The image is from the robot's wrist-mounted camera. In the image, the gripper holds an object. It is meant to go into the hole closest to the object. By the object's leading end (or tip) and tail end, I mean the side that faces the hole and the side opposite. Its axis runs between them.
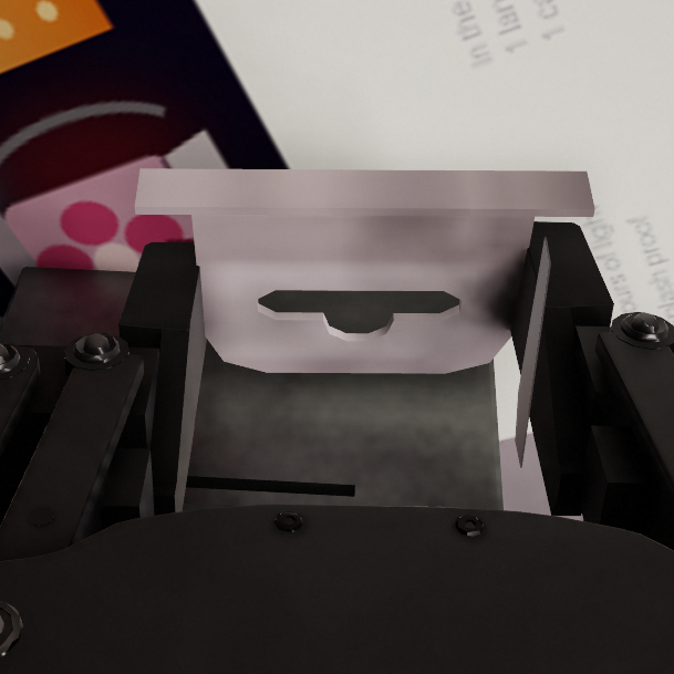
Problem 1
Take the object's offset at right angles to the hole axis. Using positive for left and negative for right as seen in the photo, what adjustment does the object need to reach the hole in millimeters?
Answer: +21.1 mm
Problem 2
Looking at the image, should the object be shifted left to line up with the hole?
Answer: Yes
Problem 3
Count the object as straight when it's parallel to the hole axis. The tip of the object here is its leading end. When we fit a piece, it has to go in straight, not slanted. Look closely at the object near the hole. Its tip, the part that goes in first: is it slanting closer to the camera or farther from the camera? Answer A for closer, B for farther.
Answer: B
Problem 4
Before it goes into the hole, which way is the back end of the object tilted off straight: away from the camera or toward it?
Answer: The back end is tilted 7° toward the camera.
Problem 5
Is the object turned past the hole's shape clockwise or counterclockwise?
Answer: counterclockwise
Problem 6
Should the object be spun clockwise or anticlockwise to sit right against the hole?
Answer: clockwise
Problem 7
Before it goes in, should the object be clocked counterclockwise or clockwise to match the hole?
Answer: clockwise
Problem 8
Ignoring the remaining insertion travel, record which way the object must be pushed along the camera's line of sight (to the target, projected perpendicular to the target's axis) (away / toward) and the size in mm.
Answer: Toward, 13.4 mm
